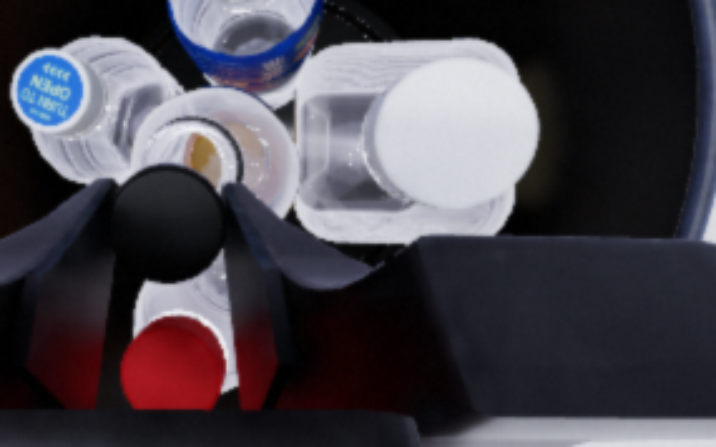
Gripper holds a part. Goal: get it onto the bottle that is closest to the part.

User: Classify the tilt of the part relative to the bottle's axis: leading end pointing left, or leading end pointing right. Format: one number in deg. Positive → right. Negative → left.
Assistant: -12

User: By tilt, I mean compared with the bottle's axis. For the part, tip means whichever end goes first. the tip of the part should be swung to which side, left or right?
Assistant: right

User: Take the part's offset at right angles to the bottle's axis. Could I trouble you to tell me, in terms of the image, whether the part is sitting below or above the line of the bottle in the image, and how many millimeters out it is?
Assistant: Below, 13.3 mm

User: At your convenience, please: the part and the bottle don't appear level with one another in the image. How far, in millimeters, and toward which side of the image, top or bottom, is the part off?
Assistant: Toward the bottom, 13.3 mm

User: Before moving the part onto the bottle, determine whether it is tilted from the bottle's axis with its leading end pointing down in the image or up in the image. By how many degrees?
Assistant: up, 2°

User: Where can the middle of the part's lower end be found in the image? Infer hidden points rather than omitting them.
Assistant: [168, 219]

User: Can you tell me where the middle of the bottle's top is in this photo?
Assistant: [182, 169]

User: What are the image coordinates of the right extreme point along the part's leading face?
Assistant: [225, 219]

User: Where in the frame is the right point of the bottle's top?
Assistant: [227, 169]

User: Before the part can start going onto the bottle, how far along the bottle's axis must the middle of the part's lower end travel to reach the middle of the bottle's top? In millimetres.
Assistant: Can't tell exactly when looking along the axis: about 0 to 9 mm. A look from the side would settle it.

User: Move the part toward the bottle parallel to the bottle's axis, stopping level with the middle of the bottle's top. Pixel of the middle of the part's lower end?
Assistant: [172, 217]

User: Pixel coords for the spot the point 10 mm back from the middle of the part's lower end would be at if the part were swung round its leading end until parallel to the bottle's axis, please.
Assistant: [158, 223]

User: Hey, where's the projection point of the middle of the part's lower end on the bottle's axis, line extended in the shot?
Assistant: [178, 169]

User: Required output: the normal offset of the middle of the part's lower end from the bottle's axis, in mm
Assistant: 13.6 mm
